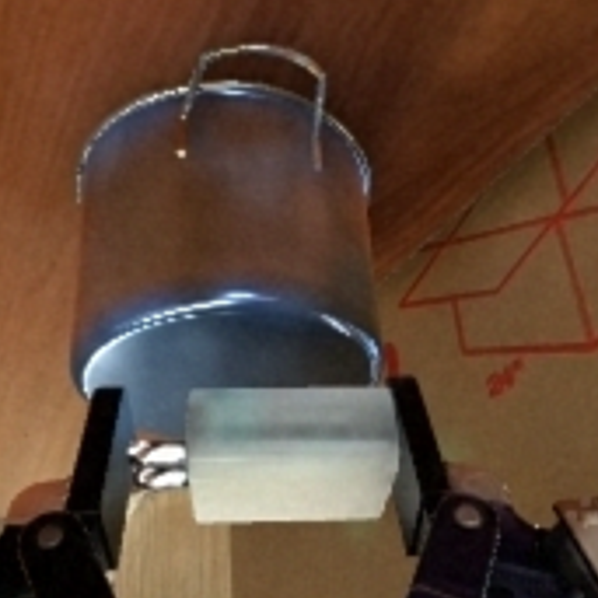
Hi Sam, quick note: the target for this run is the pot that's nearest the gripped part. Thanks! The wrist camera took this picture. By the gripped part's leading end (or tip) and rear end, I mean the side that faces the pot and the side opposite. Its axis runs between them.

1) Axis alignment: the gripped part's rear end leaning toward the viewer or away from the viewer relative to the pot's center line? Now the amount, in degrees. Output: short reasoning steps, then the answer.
If it were straight, the gripped part would be seen about 66° from end-on
It's seen about 59° from end-on
Its rear end leans 66 - 59 = 7° toward the viewer, so its leading end points away from the viewer
Answer: 7° toward
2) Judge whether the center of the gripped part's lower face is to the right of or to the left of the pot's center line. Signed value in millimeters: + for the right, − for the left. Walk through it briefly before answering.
Leading end at (287, 416), pot at (233, 389)
Gap along the axis ≈ 15.7 mm
Pushed straight on, it lands at (283, 362)
Its miss has a component of 51.3 px to the right
Scale that way ≈ 3.62 px/mm
Offset = 51.3 / 3.62 = 14.2 mm
Answer: 14.2
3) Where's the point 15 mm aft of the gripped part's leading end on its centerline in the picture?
(289, 469)
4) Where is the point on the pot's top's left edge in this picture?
(81, 396)
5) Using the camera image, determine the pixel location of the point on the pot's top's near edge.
(223, 306)
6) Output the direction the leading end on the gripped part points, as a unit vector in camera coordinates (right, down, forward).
[-0.04, -0.83, 0.55]
